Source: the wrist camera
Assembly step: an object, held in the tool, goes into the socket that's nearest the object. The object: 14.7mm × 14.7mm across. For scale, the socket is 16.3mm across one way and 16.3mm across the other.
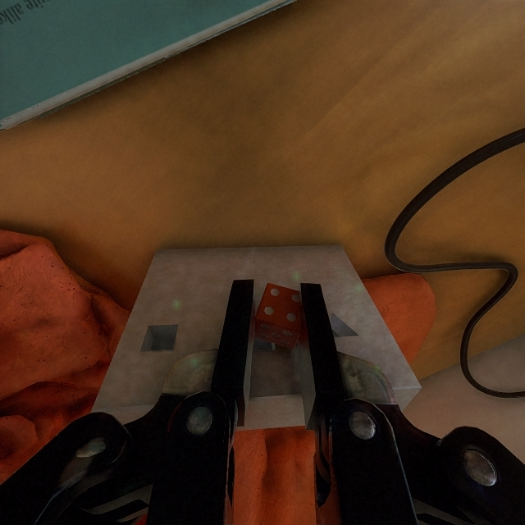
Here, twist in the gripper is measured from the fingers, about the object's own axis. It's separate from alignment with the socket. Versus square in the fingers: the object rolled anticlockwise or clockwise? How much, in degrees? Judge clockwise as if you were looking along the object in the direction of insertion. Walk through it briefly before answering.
Across its leading end, its midline runs from (259,319) to (298,331)
Square in the fingers, that would run from (259,324) to (299,325)
So it's rolled about 15° clockwise
=> Clockwise, 15 deg
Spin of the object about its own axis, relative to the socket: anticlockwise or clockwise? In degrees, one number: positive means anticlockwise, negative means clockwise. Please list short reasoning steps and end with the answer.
Across its leading end, its midline runs from (259,319) to (298,331)
Matched to the socket, that would run from (259,326) to (298,324)
So it's rolled about 21° clockwise
=> -21
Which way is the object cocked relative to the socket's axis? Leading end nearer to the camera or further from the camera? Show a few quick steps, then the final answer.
If it were straight, the object would be seen about 39° from end-on
It's seen about 26° from end-on
Its back end leans 39 - 26 = 13° nearer to the camera, so its leading end points further from the camera
=> Further
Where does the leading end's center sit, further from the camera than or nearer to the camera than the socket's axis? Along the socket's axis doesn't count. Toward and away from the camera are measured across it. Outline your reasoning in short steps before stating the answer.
Leading end at (279,325), socket at (251,332)
Gap along the axis ≈ 6.5 mm
Pushed straight in, it lands at (277,336)
Its miss has a component of 1.8 px nearer to the camera
Scale that way ≈ 2.18 px/mm
Offset = 1.8 / 2.18 = 0.8 mm
=> Nearer
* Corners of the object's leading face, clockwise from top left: (265,302), (302,313), (294,350), (253,337)
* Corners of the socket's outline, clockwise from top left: (230,317), (270,315), (275,350), (230,352)
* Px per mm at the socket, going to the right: 2.6
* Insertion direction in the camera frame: [-0.03, 0.79, 0.62]
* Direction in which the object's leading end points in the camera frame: [-0.03, 0.63, 0.78]
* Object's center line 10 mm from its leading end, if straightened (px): (281,306)
